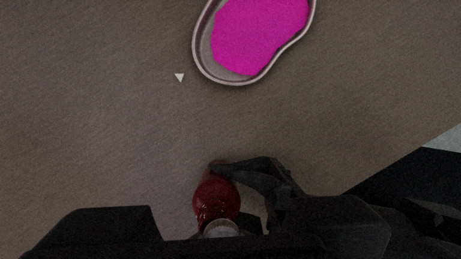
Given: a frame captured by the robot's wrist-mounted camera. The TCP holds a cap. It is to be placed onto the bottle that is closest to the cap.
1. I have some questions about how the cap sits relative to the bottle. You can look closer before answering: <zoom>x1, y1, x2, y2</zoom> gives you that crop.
<zoom>160, 159, 260, 259</zoom>
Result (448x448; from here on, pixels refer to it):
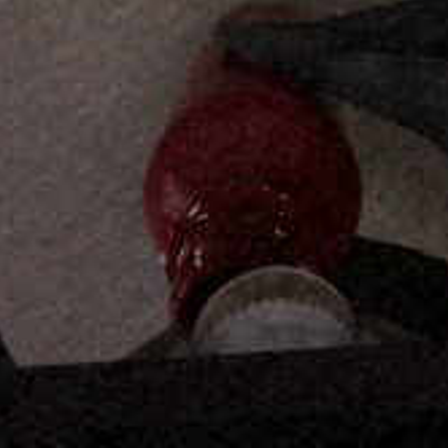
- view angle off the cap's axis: 33°
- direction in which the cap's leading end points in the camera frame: [-0.09, -0.05, 0.99]
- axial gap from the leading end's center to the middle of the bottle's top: 3.1 mm
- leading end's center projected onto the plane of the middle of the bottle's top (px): (275,335)
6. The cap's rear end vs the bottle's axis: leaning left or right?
right
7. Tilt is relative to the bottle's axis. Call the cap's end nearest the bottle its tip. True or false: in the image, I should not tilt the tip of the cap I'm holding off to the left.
True
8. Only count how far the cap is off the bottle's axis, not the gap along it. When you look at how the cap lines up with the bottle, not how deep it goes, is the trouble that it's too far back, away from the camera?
Yes
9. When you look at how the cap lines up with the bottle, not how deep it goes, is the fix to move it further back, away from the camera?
No
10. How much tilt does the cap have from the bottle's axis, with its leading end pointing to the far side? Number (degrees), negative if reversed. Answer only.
+2
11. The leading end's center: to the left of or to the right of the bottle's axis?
right
